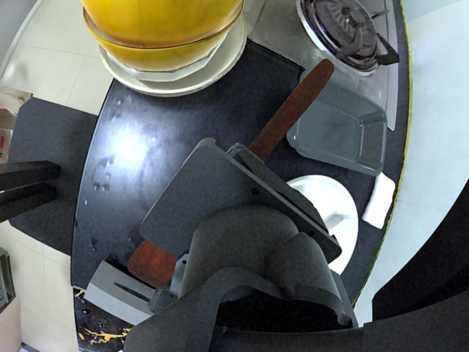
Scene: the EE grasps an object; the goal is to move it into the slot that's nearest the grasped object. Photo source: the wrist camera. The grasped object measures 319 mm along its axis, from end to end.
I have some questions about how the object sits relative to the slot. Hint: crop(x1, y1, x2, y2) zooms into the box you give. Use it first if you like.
crop(40, 100, 290, 350)
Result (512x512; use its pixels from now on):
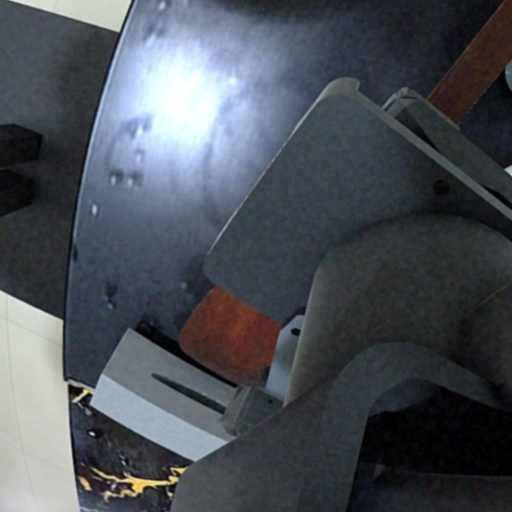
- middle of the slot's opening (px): (208, 401)
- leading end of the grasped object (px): (224, 377)
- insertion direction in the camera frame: [-0.62, 0.75, 0.23]
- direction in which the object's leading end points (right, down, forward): [-0.63, 0.77, 0.14]
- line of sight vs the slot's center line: 35 degrees
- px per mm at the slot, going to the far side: 1.2
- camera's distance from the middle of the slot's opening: 28.2 cm
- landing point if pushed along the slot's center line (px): (212, 390)
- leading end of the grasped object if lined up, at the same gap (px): (220, 388)
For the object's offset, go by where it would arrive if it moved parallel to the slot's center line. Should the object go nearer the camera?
Yes
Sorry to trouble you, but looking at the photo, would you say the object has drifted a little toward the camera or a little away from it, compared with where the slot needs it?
away
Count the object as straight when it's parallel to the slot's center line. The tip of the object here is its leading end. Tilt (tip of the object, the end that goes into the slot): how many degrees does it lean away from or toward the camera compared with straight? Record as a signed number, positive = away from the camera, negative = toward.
-5°
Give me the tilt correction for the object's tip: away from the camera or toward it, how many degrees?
Away from the camera, 5°
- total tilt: 5 degrees
